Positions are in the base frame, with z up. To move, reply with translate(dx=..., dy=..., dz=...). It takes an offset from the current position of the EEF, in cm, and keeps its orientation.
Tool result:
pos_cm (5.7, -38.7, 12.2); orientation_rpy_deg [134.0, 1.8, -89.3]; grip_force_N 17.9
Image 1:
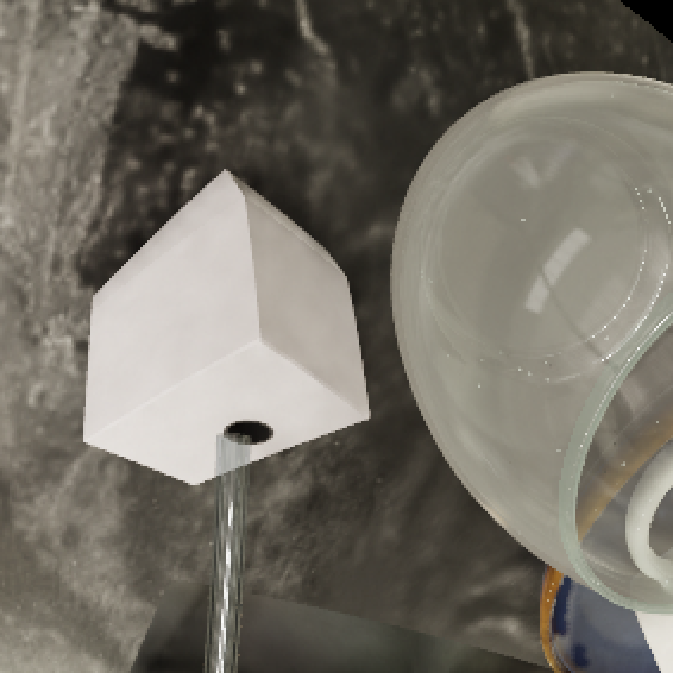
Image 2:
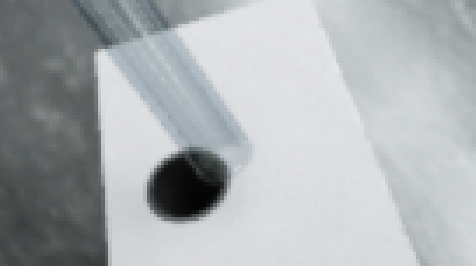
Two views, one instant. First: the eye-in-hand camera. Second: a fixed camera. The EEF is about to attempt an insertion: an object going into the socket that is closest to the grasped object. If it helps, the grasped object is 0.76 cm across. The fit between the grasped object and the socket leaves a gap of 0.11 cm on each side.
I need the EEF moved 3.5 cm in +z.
translate(dx=0.0, dy=0.0, dz=3.5)
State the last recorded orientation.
[134.0, 1.8, -89.3]
